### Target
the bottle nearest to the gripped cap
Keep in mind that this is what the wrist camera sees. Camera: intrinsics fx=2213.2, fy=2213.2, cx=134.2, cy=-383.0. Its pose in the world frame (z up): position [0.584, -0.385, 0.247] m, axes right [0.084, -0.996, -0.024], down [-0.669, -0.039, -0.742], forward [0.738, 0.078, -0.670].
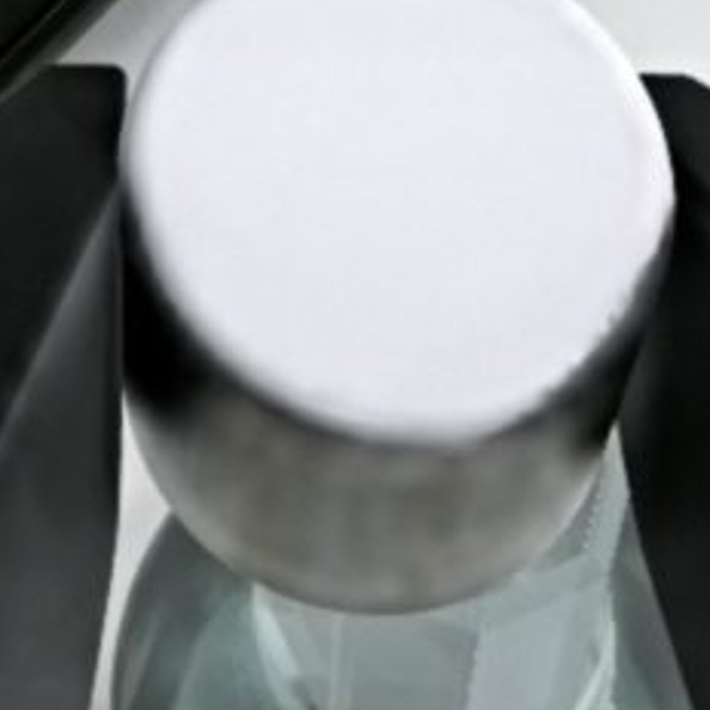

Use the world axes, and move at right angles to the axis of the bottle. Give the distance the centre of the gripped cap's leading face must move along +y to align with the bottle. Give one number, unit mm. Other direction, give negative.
-5

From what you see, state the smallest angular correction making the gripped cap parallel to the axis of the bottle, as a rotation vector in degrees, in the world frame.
[-1, 7, 0]

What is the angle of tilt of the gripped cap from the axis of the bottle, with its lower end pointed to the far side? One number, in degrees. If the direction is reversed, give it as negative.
7.2

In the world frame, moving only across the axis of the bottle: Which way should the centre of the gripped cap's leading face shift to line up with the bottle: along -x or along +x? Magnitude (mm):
0 mm

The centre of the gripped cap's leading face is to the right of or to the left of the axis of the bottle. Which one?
left

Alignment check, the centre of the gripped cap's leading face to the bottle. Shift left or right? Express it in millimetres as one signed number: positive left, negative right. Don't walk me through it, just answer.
-5

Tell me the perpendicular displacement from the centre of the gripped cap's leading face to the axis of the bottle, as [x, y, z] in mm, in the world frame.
[0.3, -5.0, 0.0]

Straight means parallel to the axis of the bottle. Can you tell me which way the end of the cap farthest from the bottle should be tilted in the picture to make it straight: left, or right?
Left

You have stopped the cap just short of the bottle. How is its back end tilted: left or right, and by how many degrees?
Right, 1.7°
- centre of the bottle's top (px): (458, 450)
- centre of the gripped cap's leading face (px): (364, 363)
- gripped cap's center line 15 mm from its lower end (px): (385, 224)
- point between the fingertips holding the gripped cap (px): (320, 177)
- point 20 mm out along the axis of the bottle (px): (492, 226)
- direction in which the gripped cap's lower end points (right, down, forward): [0.02, 0.65, 0.76]

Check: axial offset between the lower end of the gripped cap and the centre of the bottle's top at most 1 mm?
no
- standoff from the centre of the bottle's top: 8 mm
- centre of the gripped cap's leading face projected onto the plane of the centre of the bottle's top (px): (357, 448)
